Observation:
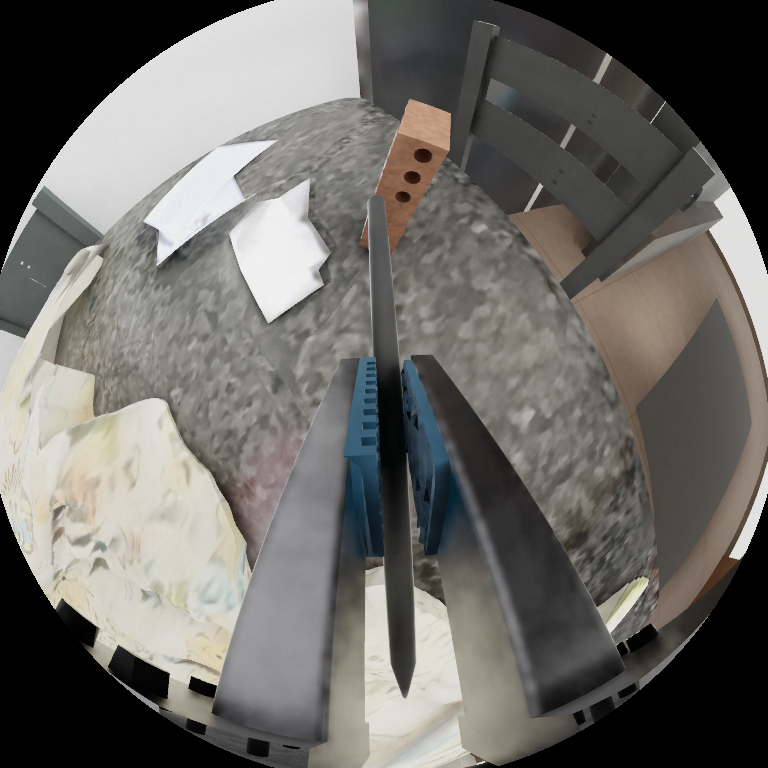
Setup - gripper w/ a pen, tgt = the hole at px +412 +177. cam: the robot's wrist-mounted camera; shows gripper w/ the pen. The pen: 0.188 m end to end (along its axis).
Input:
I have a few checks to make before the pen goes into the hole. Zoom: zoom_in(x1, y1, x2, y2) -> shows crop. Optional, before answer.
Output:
zoom_in(310, 110, 450, 250)
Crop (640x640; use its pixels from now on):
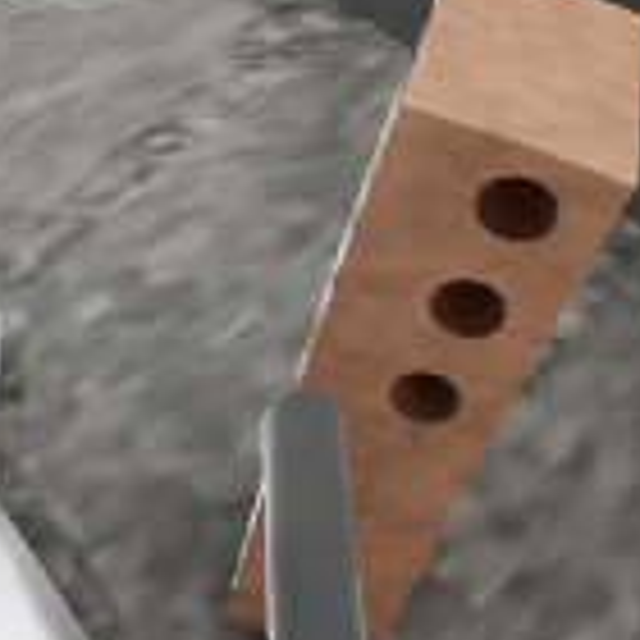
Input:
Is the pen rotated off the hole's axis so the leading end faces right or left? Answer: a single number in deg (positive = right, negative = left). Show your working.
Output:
Leading end at (301, 410)
30 mm back along its center line: (314, 604)
If it were straight, that would be at (237, 638)
The difference has a component of 69.8 px right
At about 11.98 px/mm, that's 69.8 / 11.98 = 5.8 mm
Its rear end leans asin(5.8 / 30) = 11° that way, so its leading end points left
So: -11
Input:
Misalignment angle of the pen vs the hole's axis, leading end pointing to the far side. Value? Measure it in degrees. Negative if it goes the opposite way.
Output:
11
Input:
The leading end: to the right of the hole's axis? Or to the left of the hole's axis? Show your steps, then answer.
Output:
Leading end at (301, 410), hole at (467, 309)
Gap along the axis ≈ 28.3 mm
Pushed straight in, it lands at (349, 254)
Its miss has a component of 128.0 px left
Scale that way ≈ 9.03 px/mm
Offset = 128.0 / 9.03 = 14.2 mm
So: Left
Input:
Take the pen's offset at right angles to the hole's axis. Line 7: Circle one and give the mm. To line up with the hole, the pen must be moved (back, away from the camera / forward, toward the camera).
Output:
Back, away from the camera, 4.2 mm
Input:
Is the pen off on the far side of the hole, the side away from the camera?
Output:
No
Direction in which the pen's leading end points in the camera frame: [-0.05, -0.95, 0.31]
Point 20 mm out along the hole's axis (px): (446, 416)
